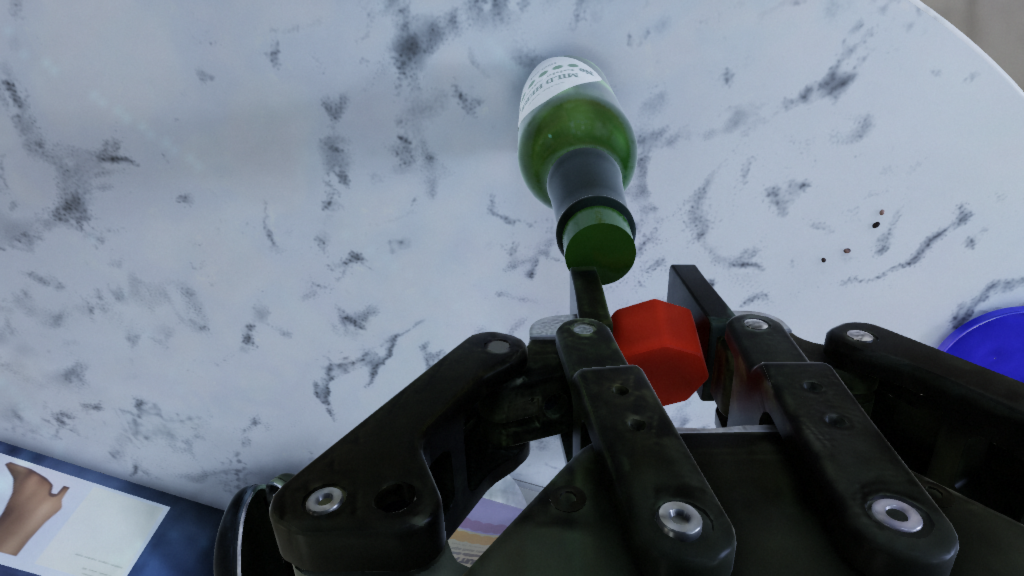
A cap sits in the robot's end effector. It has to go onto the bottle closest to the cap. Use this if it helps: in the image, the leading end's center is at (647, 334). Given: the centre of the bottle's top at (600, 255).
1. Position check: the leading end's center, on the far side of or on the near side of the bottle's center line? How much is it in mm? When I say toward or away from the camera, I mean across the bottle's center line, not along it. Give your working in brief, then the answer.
Leading end at (647, 334), bottle at (600, 255)
Gap along the axis ≈ 26.9 mm
Pushed straight on, it lands at (630, 279)
Its miss has a component of 30.8 px to the far side
Scale that way ≈ 3.0 px/mm
Offset = 30.8 / 3.0 = 10.3 mm
=> 10.3 mm to the far side
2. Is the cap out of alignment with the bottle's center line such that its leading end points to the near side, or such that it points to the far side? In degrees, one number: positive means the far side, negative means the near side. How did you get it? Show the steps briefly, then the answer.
If it were straight, the cap would be seen about 38° from end-on
It's seen about 48° from end-on
Its rear end leans 48 - 38 = 10° to the far side, so its leading end points to the near side
=> -10
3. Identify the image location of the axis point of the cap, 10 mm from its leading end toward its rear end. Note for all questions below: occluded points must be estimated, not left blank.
(654, 365)
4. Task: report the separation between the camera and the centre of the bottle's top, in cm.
16.6 cm
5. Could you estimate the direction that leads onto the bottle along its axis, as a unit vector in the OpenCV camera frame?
[0.02, -0.53, 0.85]
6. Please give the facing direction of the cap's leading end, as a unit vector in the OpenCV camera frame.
[0.00, -0.67, 0.74]
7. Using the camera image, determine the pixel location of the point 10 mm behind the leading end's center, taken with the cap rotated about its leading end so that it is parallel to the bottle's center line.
(655, 359)
